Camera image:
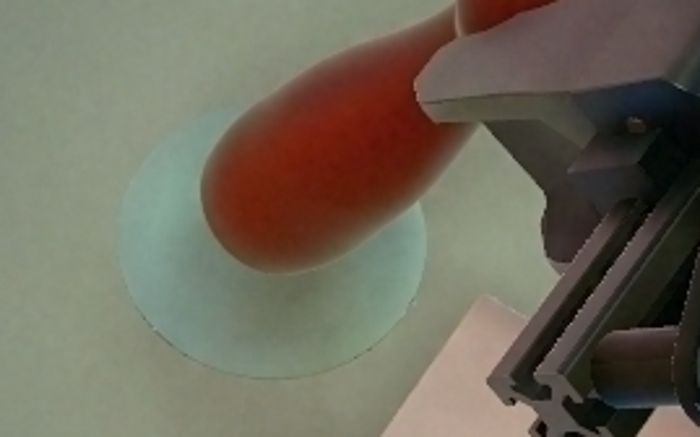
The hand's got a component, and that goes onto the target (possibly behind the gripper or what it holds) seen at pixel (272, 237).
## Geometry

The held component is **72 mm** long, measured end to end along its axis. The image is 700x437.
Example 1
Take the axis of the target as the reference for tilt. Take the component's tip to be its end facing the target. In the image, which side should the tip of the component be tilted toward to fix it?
Right
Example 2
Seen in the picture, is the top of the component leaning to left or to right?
right
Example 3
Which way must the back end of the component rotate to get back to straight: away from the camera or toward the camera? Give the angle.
Away from the camera, 6°
